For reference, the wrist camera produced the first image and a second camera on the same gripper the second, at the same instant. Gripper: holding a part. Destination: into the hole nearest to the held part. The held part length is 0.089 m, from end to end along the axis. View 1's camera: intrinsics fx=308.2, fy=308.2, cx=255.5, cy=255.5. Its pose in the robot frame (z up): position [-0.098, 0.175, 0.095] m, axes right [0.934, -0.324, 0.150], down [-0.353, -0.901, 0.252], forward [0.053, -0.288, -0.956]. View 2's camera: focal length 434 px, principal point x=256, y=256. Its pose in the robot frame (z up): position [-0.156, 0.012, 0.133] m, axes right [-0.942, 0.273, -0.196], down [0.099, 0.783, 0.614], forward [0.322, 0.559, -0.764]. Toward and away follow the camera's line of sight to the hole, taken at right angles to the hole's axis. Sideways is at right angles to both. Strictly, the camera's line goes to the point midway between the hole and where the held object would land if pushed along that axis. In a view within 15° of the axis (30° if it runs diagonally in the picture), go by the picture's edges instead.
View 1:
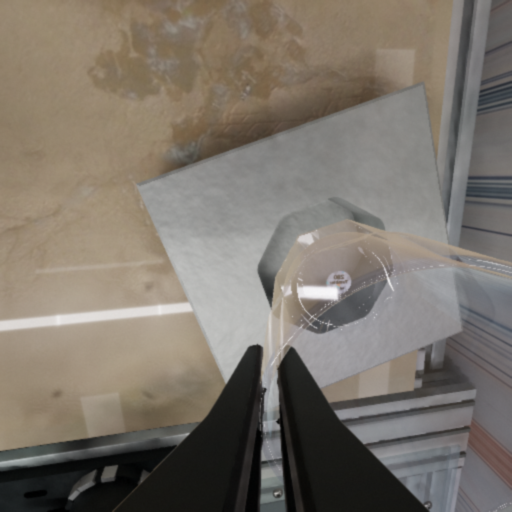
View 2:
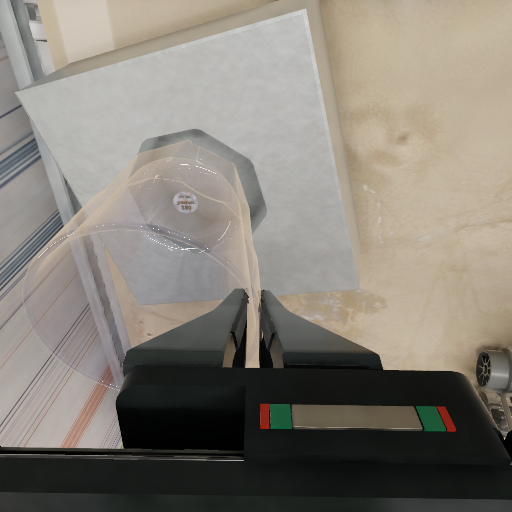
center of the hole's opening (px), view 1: x=327, y=269
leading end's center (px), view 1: x=337, y=280
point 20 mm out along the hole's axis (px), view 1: x=343, y=281
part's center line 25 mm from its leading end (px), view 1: x=351, y=301
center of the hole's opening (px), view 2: x=196, y=197
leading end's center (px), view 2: x=186, y=199
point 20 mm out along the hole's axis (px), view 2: x=183, y=218
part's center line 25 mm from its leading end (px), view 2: x=177, y=225
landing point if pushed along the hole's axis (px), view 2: x=191, y=191
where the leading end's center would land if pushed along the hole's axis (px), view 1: x=331, y=275
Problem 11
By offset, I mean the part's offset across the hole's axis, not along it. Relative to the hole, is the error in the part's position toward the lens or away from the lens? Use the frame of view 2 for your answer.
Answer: Toward the lens
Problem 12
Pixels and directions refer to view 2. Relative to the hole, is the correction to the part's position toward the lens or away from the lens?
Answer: Away from the lens
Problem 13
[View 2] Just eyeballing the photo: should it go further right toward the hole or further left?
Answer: It should go further right.
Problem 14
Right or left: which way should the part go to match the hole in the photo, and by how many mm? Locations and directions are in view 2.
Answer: Right, 3.7 mm
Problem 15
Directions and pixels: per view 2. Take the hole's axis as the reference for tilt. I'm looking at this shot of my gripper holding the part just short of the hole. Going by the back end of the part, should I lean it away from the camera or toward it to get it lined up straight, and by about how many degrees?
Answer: Away from the camera, 7°
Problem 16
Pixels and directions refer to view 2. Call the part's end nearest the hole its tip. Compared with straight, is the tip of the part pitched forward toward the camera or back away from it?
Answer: The tip is pitched back away from the camera.
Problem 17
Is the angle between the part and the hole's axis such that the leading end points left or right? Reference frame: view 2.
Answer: left
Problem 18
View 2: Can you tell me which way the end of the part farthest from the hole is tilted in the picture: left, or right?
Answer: Right
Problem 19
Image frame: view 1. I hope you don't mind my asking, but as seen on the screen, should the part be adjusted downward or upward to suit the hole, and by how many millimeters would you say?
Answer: Upward, 3.5 mm
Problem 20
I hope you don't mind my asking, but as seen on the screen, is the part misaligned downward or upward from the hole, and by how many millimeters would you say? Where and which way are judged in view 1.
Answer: Downward, 3.5 mm
